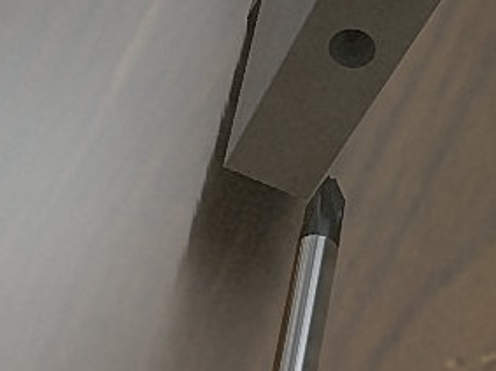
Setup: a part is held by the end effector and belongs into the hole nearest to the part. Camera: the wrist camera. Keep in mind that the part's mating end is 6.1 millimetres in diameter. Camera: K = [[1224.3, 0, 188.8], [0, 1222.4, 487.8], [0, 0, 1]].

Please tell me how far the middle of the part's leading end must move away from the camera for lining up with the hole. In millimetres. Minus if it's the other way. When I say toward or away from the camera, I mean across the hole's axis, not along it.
-2.4
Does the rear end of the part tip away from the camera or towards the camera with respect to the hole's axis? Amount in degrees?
Towards, 0.5°
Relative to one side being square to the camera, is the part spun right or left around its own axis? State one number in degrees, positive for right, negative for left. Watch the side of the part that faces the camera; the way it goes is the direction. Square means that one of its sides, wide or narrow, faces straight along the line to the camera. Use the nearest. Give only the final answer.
+17.5
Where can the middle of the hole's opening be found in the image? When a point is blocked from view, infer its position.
(352, 48)
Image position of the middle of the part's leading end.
(330, 180)
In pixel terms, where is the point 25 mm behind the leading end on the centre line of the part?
(305, 308)
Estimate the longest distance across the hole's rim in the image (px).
47 px
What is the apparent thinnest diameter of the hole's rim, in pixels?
39 px
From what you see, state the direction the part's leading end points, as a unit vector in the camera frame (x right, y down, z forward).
[0.19, -0.84, 0.51]
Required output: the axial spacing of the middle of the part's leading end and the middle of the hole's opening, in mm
26.3 mm
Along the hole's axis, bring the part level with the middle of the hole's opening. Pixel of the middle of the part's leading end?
(350, 61)
